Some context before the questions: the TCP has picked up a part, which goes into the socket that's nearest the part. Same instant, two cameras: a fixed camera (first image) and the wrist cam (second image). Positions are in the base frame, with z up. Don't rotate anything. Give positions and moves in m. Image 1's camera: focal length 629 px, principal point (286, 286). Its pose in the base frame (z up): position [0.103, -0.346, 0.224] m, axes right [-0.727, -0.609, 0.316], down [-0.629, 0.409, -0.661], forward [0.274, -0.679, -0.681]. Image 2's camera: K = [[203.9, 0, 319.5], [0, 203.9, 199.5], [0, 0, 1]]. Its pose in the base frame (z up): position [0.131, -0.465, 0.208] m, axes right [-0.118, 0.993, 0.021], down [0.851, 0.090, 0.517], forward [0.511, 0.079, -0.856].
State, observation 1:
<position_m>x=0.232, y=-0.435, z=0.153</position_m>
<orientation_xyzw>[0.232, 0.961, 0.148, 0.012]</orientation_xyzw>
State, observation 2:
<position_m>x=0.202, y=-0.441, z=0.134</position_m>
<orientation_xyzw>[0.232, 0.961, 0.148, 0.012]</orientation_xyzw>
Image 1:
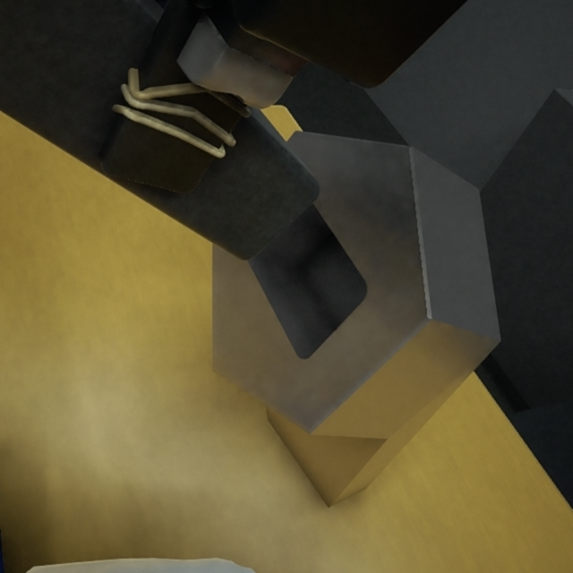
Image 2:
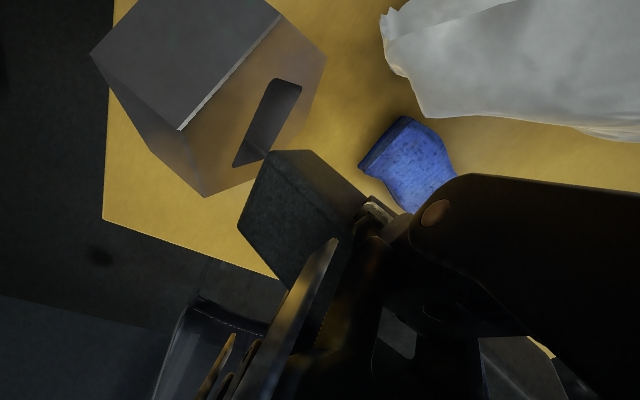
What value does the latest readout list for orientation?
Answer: [0.232, 0.961, 0.148, 0.012]

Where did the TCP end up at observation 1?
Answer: x=0.232, y=-0.435, z=0.153

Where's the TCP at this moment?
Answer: x=0.202, y=-0.441, z=0.134

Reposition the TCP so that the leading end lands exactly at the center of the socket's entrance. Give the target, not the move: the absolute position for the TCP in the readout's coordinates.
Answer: x=0.177, y=-0.446, z=0.114
